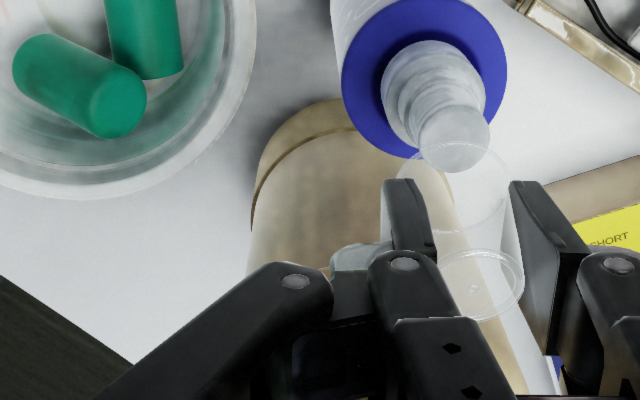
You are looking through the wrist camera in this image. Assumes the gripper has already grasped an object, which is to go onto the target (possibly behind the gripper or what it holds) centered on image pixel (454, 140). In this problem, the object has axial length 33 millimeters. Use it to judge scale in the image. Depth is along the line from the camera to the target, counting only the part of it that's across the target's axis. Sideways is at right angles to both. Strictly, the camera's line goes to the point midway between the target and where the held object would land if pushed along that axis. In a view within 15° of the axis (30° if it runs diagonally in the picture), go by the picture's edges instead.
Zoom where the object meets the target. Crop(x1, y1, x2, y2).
crop(320, 0, 640, 320)
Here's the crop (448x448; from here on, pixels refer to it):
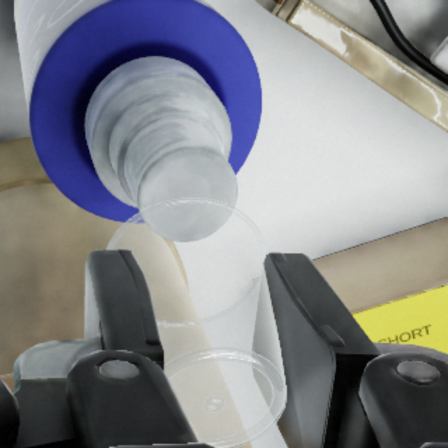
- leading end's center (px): [183, 263]
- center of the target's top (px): [188, 196]
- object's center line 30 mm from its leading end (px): [211, 390]
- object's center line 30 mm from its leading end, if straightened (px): [219, 347]
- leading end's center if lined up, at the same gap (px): [196, 212]
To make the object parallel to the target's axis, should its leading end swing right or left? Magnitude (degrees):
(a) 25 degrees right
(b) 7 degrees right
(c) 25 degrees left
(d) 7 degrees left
d
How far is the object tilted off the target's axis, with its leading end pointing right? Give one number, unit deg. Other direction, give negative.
7
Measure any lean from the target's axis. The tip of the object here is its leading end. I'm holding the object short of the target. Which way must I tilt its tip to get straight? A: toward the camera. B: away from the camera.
B
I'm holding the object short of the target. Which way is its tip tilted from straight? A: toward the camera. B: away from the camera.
A
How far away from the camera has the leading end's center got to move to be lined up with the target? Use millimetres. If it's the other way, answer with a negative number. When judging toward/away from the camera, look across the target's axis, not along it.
-8
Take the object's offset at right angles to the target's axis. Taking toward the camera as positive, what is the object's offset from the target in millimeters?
-8 mm
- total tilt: 15 degrees
